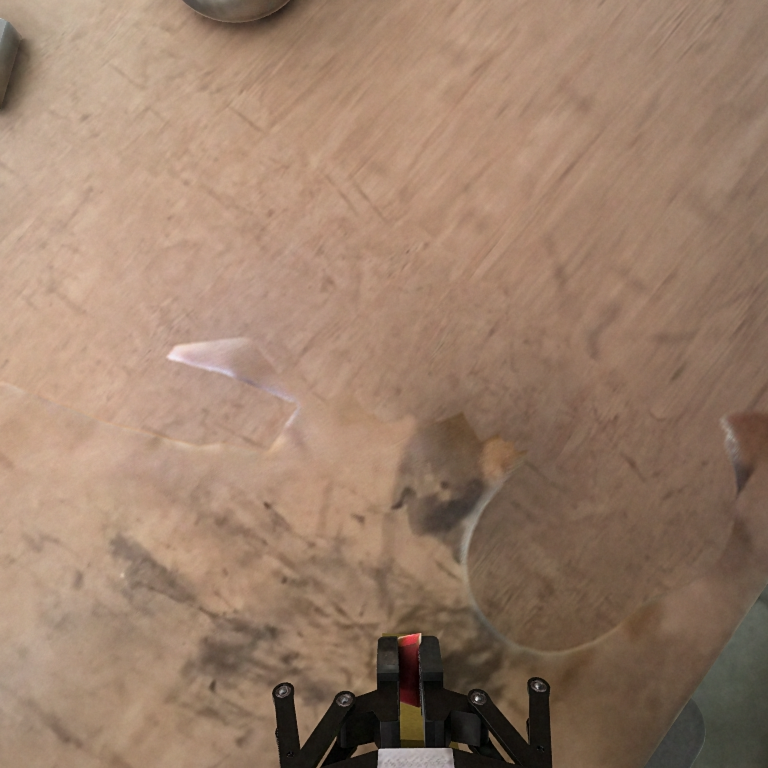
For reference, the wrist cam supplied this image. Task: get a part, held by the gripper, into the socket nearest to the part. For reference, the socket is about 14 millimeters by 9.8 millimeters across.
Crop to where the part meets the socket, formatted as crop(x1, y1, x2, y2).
crop(290, 548, 510, 768)
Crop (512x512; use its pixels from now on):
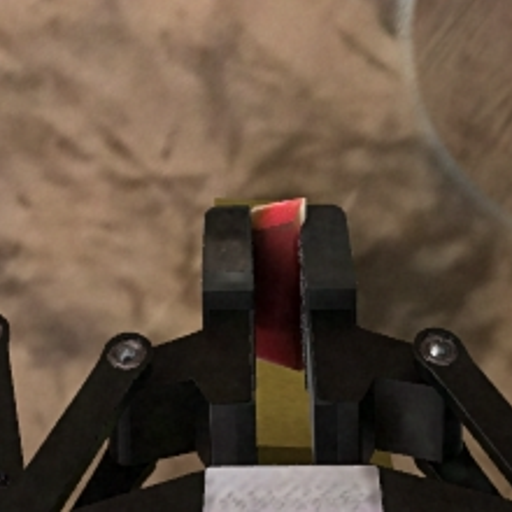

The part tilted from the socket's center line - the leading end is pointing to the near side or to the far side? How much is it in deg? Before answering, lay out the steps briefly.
If it were straight, the part would be seen about 62° from end-on
It's seen about 54° from end-on
Its rear end leans 62 - 54 = 8° to the near side, so its leading end points to the far side
So: 8° to the far side

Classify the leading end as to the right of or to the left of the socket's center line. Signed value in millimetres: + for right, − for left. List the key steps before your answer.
Leading end at [280, 361], socket at [294, 466]
Gap along the axis ≈ 15.9 mm
Pushed straight in, it lands at [276, 466]
Its miss has a component of 18.0 px left
Scale that way ≈ 6.2 px/mm
Offset = 18.0 / 6.2 = 2.9 mm
So: -2.9

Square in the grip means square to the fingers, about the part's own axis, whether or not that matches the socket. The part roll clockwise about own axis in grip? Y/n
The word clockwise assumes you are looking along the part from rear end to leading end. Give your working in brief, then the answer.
Across its leading end, its midline runs from [256, 354] to [305, 369]
Square in the fingers, that would run from [254, 362] to [306, 360]
So it's rolled about 25° clockwise
So: yes

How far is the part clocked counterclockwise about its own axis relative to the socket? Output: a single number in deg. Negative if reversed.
-26

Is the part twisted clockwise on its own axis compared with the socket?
yes

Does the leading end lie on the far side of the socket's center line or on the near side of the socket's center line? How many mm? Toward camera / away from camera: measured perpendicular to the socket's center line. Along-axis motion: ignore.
0.5 mm to the near side

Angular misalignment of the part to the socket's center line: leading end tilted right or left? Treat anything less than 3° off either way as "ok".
right

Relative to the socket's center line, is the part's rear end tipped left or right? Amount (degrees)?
4° left
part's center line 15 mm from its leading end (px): [277, 270]
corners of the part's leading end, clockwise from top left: [261, 345], [309, 360], [300, 378], [250, 362]
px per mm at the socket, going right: 6.2
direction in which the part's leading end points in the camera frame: [0.03, 1.00, 0.01]
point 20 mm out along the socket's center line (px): [299, 334]
